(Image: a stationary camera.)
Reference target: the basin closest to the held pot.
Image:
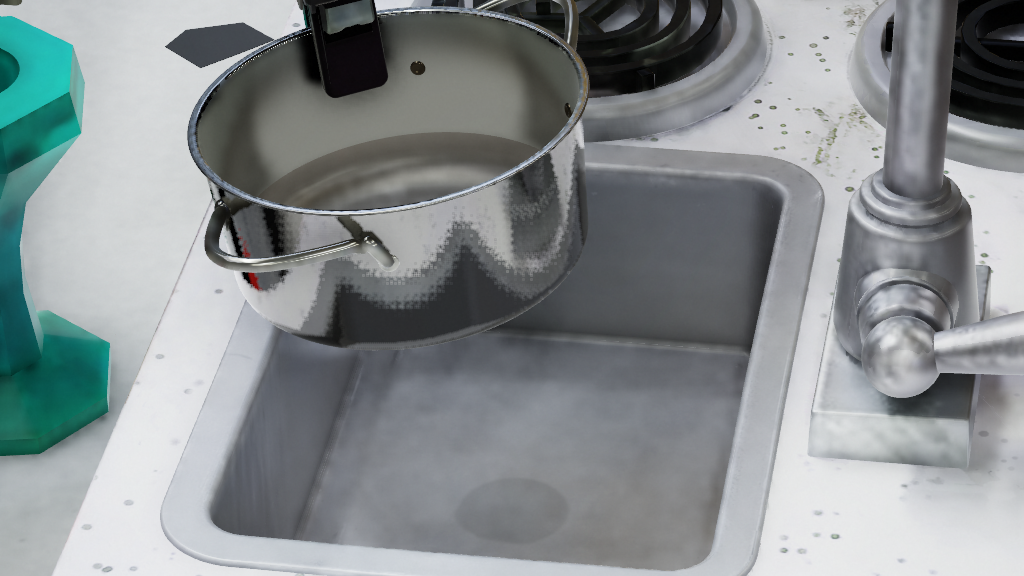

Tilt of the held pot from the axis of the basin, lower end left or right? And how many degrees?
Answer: right, 6.0 degrees
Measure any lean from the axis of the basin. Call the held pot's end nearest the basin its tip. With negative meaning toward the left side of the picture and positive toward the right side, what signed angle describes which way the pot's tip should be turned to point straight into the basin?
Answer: -6.0°
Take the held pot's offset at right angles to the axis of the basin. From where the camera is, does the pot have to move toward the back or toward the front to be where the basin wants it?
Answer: front
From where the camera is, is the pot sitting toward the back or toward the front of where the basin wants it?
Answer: back
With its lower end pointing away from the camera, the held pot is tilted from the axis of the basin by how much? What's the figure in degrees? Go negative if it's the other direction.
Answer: -1.5
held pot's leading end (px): (414, 264)
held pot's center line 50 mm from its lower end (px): (392, 134)
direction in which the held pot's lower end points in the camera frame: [0.13, 0.83, 0.54]
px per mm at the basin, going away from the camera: 1.7
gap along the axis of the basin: 25 mm
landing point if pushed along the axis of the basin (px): (417, 327)
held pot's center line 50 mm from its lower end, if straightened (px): (408, 135)
